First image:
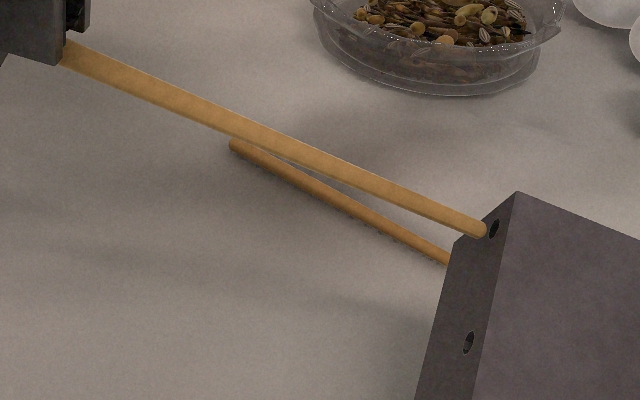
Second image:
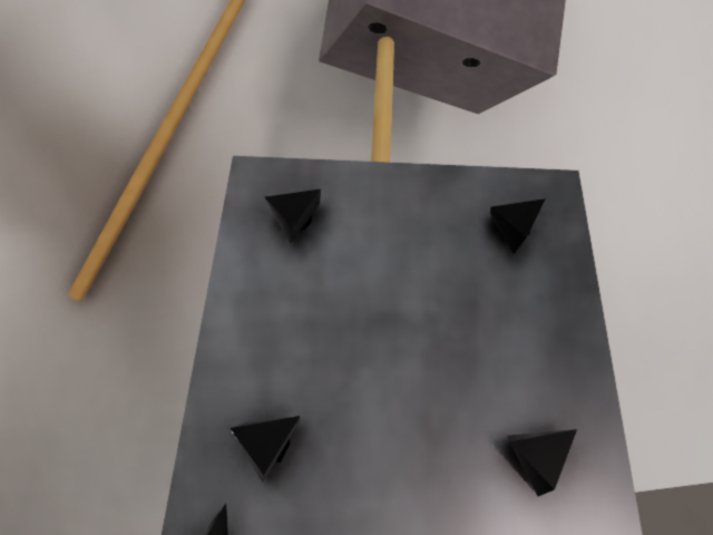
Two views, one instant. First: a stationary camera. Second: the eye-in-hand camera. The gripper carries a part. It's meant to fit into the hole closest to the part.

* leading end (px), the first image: [483, 232]
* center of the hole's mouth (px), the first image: [494, 228]
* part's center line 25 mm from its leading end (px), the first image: [401, 197]
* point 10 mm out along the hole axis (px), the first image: [460, 215]
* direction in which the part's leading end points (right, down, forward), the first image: [0.91, 0.38, 0.19]
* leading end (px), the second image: [386, 39]
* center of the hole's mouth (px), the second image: [377, 28]
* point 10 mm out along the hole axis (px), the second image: [372, 60]
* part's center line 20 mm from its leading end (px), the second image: [383, 101]
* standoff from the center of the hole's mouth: 3.0 mm
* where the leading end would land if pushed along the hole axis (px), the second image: [387, 29]
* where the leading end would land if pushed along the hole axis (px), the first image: [494, 236]

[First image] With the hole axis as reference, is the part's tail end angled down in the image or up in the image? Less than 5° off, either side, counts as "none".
none

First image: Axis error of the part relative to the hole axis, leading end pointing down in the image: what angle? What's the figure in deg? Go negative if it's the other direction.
1

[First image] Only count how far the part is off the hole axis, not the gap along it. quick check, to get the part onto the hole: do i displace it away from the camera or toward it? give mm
away from the camera, 2.4 mm

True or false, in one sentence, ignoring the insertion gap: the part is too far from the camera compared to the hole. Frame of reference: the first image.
False, it is not too far from the camera.

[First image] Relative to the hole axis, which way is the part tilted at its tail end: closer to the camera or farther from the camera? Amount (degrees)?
8° closer

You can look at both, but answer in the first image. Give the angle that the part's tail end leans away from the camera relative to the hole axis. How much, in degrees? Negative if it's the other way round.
-8
